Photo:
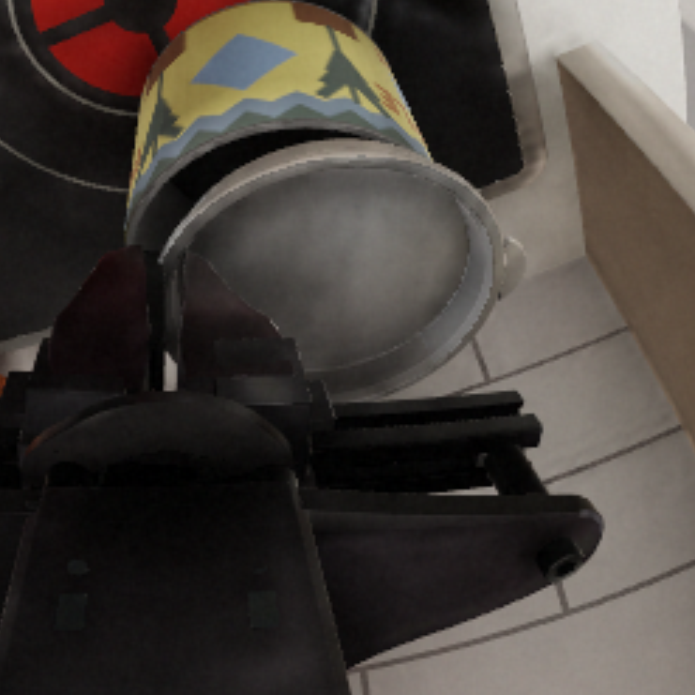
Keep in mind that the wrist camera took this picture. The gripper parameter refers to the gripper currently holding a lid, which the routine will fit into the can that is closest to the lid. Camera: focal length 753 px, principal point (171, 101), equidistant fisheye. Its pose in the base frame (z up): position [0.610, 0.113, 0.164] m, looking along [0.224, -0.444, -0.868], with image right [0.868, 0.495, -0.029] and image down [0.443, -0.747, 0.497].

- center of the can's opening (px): (291, 262)
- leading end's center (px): (325, 267)
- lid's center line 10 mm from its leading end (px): (333, 305)
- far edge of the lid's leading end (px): (338, 363)
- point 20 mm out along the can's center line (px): (302, 342)
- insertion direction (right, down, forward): [0.03, -0.50, 0.87]
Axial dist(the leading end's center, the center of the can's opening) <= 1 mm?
yes
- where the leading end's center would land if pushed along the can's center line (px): (324, 265)
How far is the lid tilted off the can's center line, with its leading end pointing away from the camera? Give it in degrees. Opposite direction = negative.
-0.5
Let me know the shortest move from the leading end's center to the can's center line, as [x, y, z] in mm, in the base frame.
[-6.0, -2.5, 0.0]
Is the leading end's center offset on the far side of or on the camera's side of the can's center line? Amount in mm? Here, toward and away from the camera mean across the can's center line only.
far side, 2.3 mm
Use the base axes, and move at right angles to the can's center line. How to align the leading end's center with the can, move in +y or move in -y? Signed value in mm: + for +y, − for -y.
-2.5
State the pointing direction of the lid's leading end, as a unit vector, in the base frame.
[-0.02, 0.00, -1.00]
